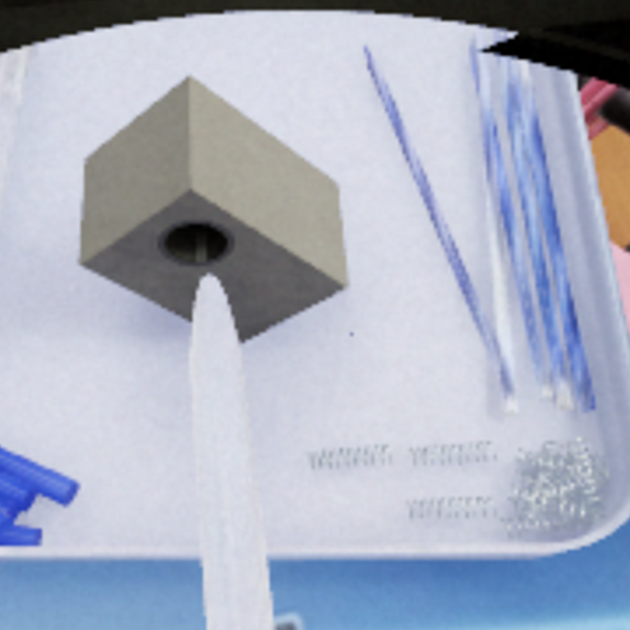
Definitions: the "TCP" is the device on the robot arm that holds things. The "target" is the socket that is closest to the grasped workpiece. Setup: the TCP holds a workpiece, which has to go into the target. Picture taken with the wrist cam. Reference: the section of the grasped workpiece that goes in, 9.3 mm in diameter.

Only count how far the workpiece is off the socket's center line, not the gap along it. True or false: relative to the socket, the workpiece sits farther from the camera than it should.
False
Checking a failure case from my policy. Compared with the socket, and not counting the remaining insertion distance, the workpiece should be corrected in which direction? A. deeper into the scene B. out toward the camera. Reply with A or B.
A
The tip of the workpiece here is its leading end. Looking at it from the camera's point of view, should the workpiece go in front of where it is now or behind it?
behind
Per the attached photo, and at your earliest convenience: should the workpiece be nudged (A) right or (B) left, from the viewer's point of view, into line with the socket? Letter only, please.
B
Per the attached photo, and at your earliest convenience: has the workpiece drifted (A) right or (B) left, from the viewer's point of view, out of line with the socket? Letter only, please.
A
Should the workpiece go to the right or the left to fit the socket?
It should go to the left.
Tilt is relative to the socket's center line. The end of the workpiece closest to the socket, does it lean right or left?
It leans left.
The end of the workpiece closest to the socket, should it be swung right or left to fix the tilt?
It should be swung right.
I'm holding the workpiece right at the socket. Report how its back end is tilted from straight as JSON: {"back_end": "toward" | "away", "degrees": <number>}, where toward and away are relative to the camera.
{"back_end": "toward", "degrees": 6}
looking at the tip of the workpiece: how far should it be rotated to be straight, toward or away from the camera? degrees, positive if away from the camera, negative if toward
-6°
